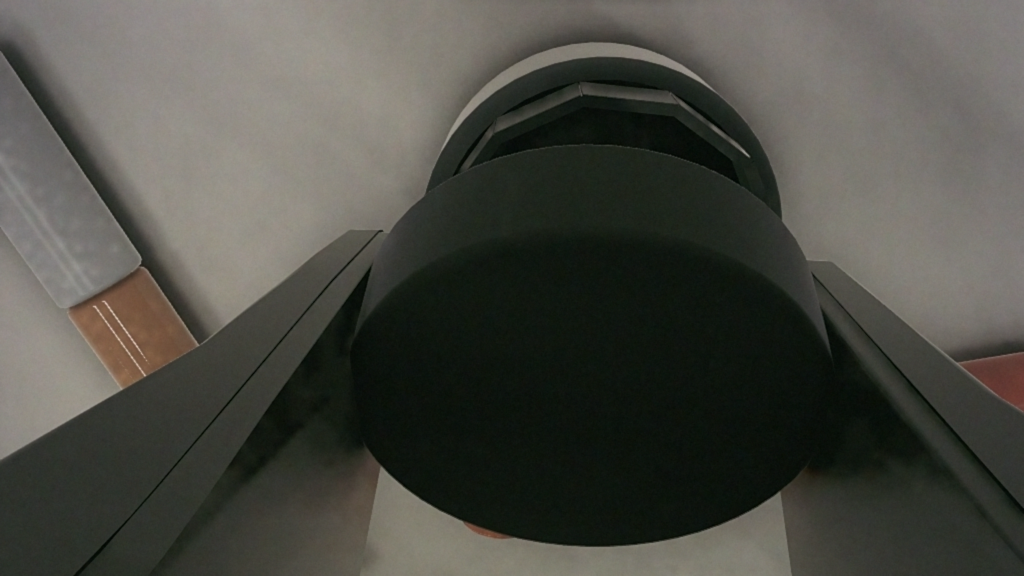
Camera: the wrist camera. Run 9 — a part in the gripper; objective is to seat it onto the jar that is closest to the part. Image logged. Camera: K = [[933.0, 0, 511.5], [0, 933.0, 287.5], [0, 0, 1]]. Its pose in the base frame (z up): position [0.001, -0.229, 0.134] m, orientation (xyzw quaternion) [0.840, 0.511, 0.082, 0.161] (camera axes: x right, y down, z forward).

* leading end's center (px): (586, 324)
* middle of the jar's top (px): (606, 271)
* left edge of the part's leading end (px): (375, 341)
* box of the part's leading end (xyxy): [368, 140, 813, 457]
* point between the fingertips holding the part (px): (590, 236)
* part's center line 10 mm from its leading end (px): (585, 396)
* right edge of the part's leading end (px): (815, 307)
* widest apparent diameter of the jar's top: 348 px
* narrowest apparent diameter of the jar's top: 324 px
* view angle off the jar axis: 20.1°
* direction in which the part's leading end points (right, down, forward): [0.07, -0.69, 0.72]
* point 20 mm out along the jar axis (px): (620, 339)
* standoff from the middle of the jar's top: 0.011 m
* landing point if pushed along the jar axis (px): (581, 288)
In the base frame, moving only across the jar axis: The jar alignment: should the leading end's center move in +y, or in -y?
+y
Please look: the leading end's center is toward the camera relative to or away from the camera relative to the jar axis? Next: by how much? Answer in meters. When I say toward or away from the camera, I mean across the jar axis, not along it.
0.002 m away
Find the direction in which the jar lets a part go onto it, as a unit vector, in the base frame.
[0.00, 0.00, -1.00]
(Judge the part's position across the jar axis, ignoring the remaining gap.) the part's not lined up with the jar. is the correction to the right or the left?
to the right
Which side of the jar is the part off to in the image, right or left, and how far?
Left, 3 mm
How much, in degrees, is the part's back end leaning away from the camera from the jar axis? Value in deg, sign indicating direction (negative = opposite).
21.9
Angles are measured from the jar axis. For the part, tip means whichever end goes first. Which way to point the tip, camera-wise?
Away from the camera.
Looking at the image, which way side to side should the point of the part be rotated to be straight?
Left
